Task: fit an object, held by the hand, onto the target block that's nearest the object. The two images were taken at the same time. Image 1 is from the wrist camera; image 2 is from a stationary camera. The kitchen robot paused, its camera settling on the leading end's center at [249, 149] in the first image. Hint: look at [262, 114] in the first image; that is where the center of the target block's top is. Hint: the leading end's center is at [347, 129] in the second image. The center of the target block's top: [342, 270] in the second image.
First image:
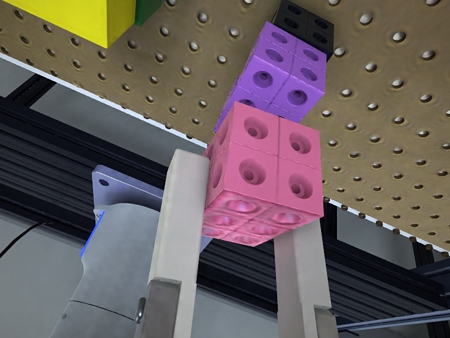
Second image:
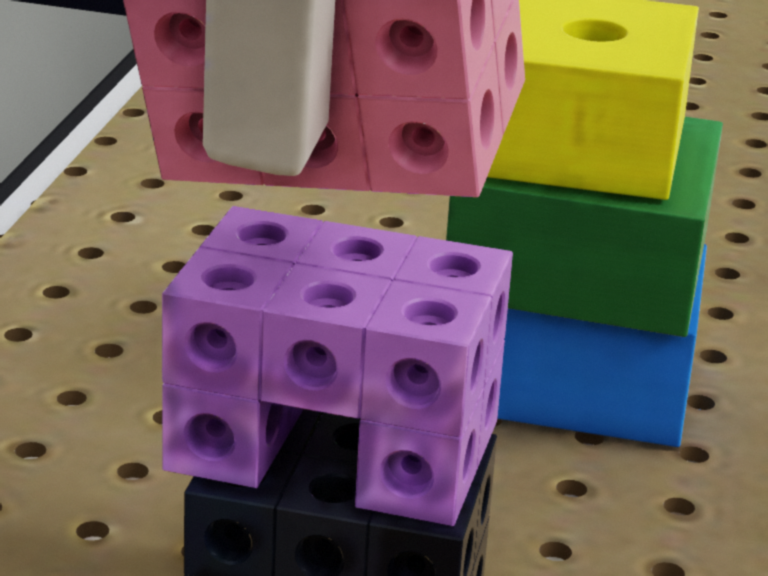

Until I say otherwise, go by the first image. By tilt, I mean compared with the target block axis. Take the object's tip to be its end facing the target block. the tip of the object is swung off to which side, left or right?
left
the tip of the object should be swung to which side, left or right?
right
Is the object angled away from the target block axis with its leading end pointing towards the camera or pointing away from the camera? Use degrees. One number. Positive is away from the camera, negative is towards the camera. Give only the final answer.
-10
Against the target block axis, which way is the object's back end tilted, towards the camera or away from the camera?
away
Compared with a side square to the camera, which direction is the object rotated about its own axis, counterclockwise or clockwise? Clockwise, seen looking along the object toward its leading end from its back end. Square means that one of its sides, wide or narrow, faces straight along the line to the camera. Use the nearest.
clockwise
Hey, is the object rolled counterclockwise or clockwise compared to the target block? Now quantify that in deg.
1° clockwise
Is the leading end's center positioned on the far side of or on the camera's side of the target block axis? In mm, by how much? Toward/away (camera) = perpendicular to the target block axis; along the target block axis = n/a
0.5 mm to the far side
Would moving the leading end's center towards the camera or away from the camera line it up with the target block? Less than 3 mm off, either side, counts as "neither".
neither
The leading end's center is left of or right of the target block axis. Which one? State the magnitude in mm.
1.7 mm left
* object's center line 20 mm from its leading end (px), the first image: [246, 184]
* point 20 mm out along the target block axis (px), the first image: [255, 138]
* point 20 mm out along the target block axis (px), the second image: [347, 176]
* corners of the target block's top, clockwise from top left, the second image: [230, 203], [515, 250], [470, 346], [159, 292]
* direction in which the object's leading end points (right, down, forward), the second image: [0.11, 0.80, 0.59]
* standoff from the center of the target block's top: 28.8 mm
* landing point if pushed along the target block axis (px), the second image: [340, 266]
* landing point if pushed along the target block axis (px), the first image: [259, 114]
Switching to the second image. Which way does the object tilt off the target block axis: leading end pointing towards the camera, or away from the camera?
away
